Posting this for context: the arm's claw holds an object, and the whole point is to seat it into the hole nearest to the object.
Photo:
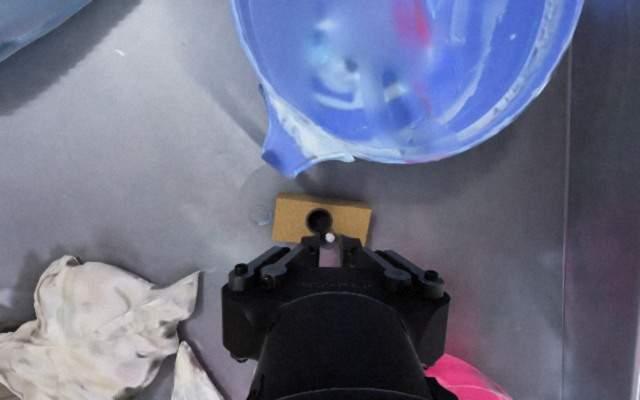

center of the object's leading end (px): (328, 238)
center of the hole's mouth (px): (319, 221)
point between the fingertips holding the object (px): (328, 237)
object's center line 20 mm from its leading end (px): (329, 237)
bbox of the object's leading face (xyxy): [317, 227, 339, 249]
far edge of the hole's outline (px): (322, 231)
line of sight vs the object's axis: 3°
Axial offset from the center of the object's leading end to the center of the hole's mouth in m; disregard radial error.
Can't tell exactly from this far: about 0.0000 to 0.0170 m. A closer look would help.
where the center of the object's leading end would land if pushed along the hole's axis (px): (327, 233)
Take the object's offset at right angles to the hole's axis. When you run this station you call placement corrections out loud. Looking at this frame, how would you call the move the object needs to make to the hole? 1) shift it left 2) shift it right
1
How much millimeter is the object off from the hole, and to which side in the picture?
3.4 mm to the right
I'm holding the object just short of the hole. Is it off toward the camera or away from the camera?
It's off away from the camera.
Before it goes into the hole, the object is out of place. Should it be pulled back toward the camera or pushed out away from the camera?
Pulled back
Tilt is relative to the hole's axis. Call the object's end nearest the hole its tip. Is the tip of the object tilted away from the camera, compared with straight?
Yes
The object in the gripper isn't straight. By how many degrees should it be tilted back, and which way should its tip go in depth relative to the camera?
22°, tip toward the camera
